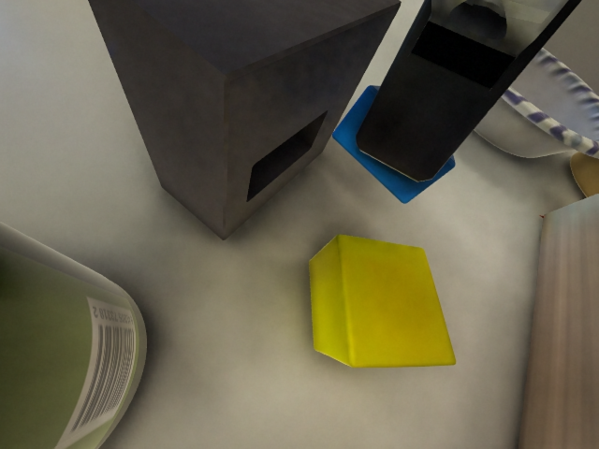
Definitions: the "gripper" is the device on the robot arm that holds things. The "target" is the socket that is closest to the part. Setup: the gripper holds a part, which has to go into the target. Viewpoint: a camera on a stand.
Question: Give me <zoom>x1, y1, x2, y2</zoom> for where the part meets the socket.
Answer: <zoom>190, 0, 560, 370</zoom>
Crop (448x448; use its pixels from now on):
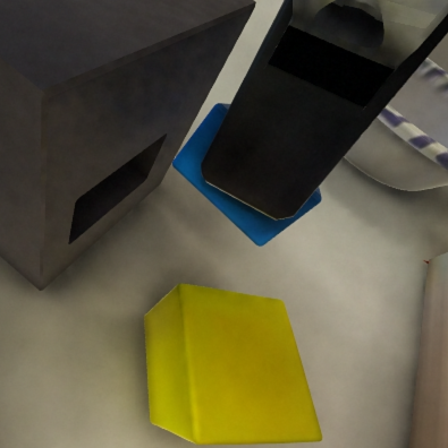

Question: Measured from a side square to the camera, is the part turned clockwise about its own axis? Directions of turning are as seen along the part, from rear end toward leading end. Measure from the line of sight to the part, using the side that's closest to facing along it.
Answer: No
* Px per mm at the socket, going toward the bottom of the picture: 3.6
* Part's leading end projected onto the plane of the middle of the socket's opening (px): (182, 108)
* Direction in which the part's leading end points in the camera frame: [-0.72, -0.69, 0.02]
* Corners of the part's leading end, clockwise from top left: (216, 100), (243, 102), (206, 147), (168, 164)
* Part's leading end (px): (210, 130)

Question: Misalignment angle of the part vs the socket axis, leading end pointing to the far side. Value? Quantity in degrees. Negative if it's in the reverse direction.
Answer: -1
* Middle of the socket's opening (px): (119, 187)
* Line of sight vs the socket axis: 74 deg
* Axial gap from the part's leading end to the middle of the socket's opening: 9 mm

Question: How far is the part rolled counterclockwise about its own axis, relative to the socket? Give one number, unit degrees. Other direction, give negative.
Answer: -19

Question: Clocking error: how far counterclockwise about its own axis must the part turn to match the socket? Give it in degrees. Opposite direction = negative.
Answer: 19
